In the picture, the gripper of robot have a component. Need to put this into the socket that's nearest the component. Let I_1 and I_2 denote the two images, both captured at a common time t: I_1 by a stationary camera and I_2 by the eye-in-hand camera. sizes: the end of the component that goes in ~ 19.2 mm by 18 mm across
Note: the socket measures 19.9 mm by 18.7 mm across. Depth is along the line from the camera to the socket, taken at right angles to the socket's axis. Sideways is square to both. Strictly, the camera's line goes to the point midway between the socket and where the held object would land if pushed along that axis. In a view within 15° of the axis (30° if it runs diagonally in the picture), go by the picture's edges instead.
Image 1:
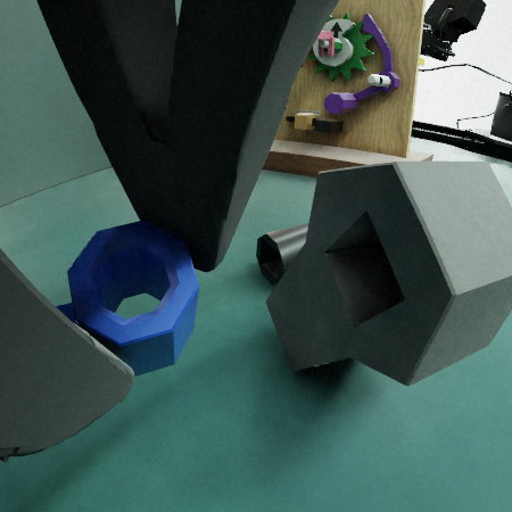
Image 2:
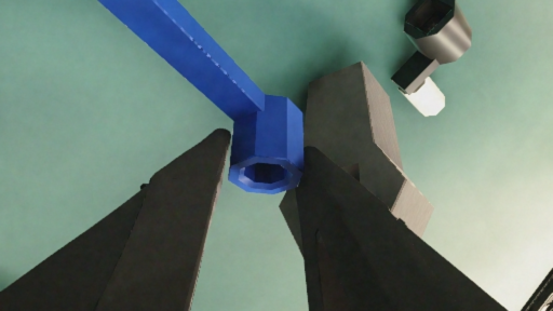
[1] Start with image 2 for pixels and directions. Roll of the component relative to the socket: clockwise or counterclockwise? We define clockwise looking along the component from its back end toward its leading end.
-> Counterclockwise

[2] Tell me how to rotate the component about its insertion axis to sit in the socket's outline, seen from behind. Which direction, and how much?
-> Clockwise, 5 degrees

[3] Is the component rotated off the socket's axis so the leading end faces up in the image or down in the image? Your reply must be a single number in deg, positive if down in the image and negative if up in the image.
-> 3

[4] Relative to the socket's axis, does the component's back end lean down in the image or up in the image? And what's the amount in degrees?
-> Up, 3 degrees

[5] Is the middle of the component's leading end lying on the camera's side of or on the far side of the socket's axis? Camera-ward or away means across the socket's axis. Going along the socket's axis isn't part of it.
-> Camera's side

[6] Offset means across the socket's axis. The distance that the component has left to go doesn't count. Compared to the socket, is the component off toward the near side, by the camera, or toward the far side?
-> Toward the near side, 5.3 mm.
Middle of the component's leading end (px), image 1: (189, 289)
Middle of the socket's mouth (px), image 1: (360, 273)
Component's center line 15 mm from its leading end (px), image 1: (101, 313)
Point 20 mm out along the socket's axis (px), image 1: (272, 296)
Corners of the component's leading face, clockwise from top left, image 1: (183, 231), (202, 295), (196, 337), (180, 286)
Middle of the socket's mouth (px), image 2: (335, 194)
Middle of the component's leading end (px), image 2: (285, 160)
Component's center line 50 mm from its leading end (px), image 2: (136, 41)
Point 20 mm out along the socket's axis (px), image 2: (304, 172)
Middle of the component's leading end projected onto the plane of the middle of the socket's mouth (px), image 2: (345, 202)
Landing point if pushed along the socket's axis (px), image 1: (362, 249)

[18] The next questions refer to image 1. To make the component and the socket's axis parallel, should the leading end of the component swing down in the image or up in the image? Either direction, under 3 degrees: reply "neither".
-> neither

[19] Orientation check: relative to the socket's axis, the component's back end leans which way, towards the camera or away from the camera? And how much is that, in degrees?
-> Away, 3 degrees

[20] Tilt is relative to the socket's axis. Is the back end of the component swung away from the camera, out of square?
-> Yes
